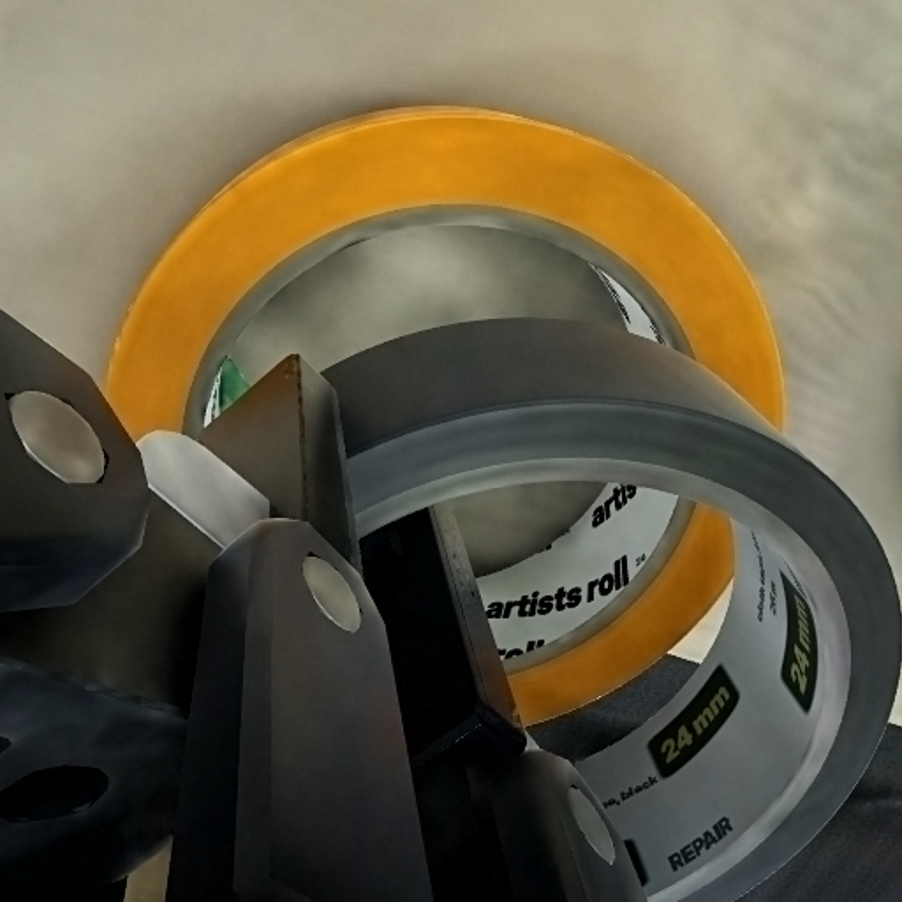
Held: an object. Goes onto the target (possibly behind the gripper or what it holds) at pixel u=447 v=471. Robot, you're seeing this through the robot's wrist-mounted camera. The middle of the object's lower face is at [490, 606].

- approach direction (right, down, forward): [-0.04, -0.32, 0.95]
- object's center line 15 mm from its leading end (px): [514, 684]
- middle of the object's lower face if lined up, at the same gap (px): [455, 502]
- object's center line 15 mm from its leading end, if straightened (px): [510, 678]
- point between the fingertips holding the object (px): [302, 476]
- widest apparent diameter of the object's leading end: 628 px
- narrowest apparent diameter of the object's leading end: 495 px
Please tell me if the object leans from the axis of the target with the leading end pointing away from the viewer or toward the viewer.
toward
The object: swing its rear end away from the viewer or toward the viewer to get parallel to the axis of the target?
toward
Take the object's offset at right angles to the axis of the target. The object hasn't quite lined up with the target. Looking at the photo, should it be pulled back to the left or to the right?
It should be pulled back to the left.
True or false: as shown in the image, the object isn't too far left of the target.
True
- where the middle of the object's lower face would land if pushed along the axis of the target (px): [481, 569]
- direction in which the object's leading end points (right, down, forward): [-0.08, -0.38, 0.92]
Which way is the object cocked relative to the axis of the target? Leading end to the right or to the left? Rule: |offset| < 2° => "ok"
ok
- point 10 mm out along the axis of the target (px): [456, 504]
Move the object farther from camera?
No
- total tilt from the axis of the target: 4.7°
